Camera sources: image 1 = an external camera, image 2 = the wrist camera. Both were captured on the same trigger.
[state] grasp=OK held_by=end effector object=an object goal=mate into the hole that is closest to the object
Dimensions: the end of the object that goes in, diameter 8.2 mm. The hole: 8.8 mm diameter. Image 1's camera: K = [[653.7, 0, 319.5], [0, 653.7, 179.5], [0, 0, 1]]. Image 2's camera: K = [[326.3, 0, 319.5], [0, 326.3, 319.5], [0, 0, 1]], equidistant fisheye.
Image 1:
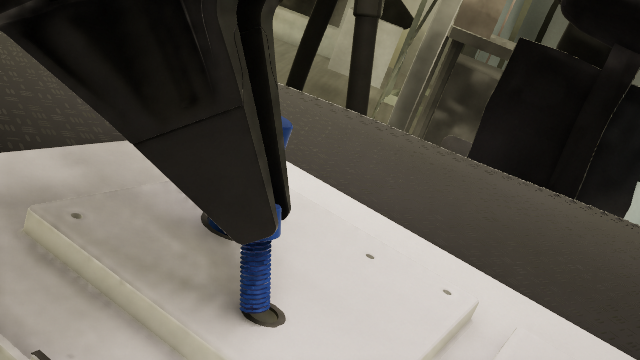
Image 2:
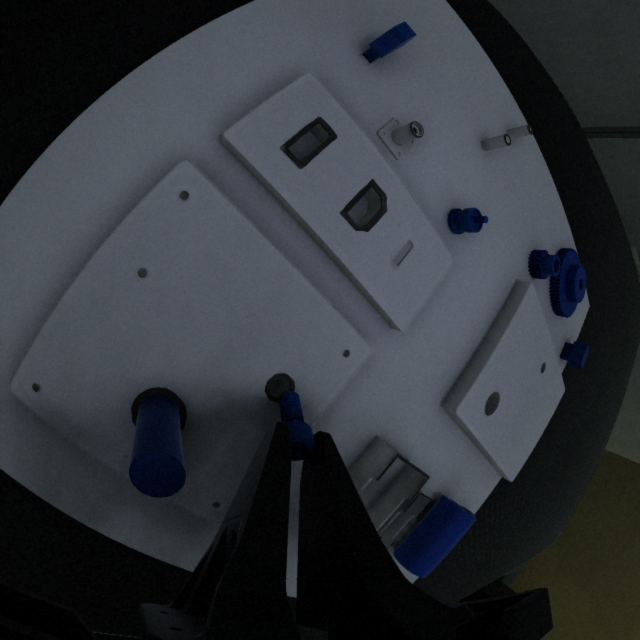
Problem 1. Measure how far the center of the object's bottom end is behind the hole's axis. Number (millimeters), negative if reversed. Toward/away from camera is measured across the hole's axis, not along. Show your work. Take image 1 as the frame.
Image 1: leading end at [254, 308], hole at [263, 312]
Image 2: leading end at [289, 398], hole at [280, 388]
Let g be the gap along the axis, d the offset away from image 1's camera, and s the offset to the right in image 1
s ≈ -2.5 mm
In image 1 it looks 0.3 mm out along the axis: 0.85 g + 0.52 d = 0.3
In image 2 it looks 5.2 mm out along the axis: 0.47 g - 0.72 d - 0.5 s = 5.2
Solving: g = 2.7 mm, d = -3.8 mm
Answer: -3.8
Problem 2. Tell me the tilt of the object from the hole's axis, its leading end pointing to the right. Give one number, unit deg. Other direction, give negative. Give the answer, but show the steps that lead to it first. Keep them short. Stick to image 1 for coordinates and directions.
Leading end at [254, 308]
10 mm back along its center line: [255, 272]
If it were straight, that would be at [266, 277]
The difference has a component of 12.3 px to the left
At about 3.79 px/mm, that's 12.3 / 3.79 = 3.2 mm
Its tail end leans asin(3.2 / 10) = 19° that way, so its leading end points to the right
Answer: 19
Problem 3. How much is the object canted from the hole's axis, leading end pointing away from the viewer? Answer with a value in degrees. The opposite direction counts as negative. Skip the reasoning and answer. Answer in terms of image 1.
-9
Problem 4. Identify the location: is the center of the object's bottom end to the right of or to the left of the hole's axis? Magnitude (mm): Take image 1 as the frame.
Left, 2.5 mm
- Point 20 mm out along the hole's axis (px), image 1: [286, 251]
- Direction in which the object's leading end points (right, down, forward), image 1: [-0.03, 0.99, 0.16]
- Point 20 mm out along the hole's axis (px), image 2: [298, 408]
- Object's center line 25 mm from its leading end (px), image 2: [295, 443]
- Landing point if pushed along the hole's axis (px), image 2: [286, 395]
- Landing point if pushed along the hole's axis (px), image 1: [251, 316]
